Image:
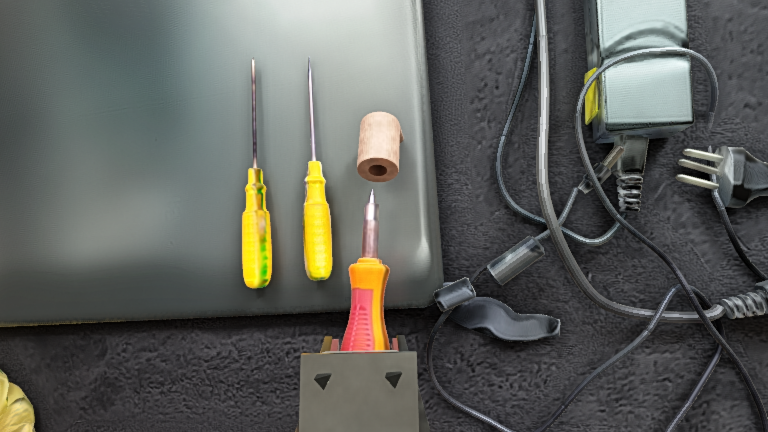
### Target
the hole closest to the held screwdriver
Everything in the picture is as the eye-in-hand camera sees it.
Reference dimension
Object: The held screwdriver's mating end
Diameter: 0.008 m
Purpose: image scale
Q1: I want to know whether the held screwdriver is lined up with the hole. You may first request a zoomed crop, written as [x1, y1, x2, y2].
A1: [330, 130, 440, 240]
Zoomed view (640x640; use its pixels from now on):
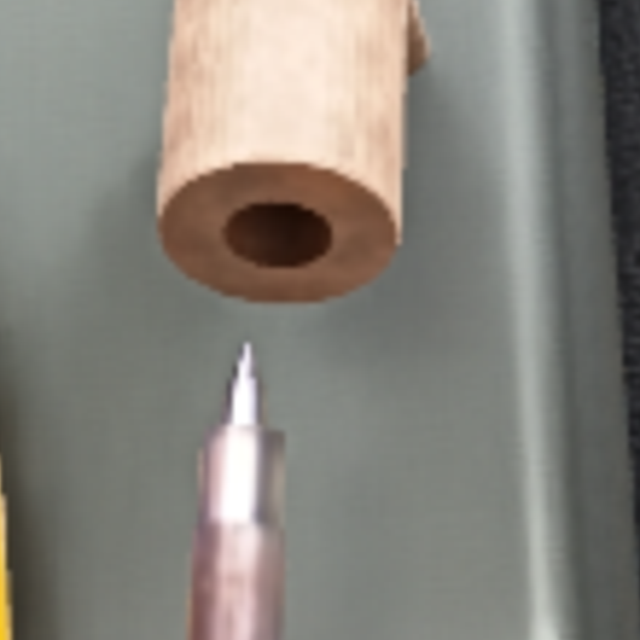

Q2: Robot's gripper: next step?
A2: Swing the held screwdriver's tail end 18° nearer to the camera, pivoting on its leading end. Shift the held screwdriver 2.1 mm to the right and 5.4 mm nearer to the camera. Then slide it straight in.

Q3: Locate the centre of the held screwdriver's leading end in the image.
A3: (247,345)

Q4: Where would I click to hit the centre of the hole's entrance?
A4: (278,235)

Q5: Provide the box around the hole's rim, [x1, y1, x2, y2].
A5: [223, 201, 333, 268]

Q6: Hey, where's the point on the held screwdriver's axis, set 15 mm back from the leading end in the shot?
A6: (240,516)

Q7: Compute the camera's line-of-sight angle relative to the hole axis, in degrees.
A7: 53

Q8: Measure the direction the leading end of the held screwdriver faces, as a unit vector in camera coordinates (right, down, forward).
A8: [0.03, -0.98, 0.21]

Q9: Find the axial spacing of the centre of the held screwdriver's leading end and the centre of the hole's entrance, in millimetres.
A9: 7.7

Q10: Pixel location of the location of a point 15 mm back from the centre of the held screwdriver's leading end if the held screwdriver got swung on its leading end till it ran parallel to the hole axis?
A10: (238,496)

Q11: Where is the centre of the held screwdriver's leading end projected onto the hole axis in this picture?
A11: (274,310)

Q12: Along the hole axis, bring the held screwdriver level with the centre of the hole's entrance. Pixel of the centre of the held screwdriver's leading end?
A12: (251,271)
